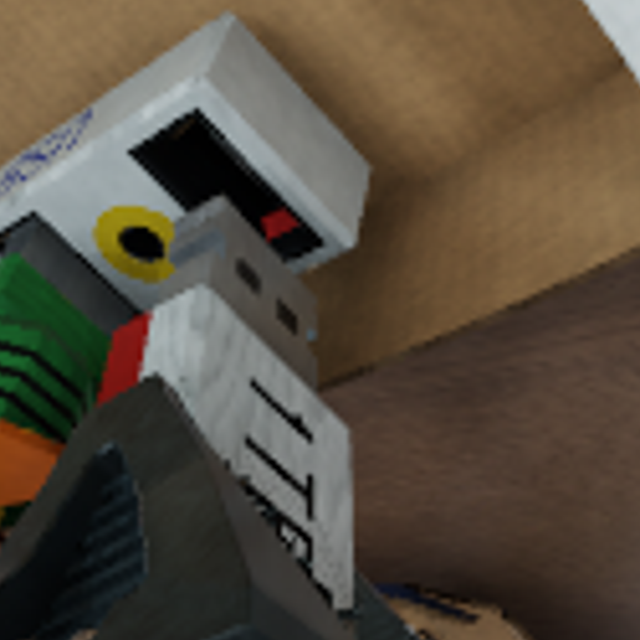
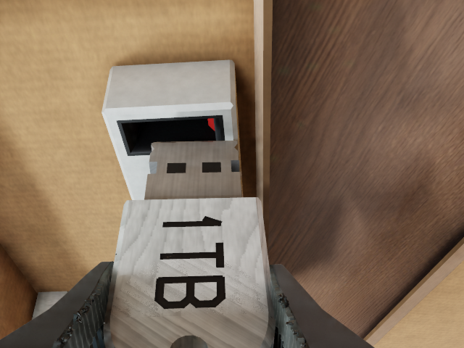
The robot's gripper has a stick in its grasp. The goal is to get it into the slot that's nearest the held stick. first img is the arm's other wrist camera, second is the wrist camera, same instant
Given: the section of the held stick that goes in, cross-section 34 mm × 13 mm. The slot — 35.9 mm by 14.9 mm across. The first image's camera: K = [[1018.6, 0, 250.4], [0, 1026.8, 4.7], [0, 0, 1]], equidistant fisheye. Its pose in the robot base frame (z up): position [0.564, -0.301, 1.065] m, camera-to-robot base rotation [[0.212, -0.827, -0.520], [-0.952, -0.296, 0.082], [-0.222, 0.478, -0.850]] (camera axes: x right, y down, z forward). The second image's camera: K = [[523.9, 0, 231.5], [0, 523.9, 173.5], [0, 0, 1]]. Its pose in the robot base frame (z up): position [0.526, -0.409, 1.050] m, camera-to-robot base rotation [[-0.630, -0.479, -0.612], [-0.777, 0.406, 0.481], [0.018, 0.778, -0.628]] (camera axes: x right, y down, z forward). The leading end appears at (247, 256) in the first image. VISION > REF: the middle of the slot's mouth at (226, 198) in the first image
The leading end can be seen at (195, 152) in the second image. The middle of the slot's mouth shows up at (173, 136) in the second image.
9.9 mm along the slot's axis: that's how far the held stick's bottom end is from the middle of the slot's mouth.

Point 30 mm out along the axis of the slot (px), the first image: (189, 294)
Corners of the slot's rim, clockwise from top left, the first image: (137, 154), (196, 117), (314, 241), (254, 271)
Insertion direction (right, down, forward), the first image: [0.22, -0.48, 0.85]
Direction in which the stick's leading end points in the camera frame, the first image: [0.05, -0.40, 0.92]
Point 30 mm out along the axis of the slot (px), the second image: (169, 193)
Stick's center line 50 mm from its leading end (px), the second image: (193, 243)
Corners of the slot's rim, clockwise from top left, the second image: (122, 123), (218, 118), (221, 148), (131, 152)
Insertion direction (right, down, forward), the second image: [-0.02, -0.78, 0.63]
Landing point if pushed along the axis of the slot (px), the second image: (195, 134)
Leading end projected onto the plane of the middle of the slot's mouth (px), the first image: (257, 226)
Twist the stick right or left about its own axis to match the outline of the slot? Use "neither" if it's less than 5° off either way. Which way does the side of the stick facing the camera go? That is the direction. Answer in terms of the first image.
neither
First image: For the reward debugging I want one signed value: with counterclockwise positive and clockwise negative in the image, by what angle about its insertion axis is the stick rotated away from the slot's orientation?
-4°
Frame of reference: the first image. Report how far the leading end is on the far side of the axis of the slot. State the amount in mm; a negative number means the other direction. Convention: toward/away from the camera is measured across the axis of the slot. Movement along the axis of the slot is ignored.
5
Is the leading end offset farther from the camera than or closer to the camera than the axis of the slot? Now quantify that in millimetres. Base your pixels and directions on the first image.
Farther, 5 mm
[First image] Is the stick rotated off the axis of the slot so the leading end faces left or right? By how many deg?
Left, 8°
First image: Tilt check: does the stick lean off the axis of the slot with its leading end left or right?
Left
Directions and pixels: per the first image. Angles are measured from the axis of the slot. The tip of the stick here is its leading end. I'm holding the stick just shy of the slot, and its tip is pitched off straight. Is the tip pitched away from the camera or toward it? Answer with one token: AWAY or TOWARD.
AWAY
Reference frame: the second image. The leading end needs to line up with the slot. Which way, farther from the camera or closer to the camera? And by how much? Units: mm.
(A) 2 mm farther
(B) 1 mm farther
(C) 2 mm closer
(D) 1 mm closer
A
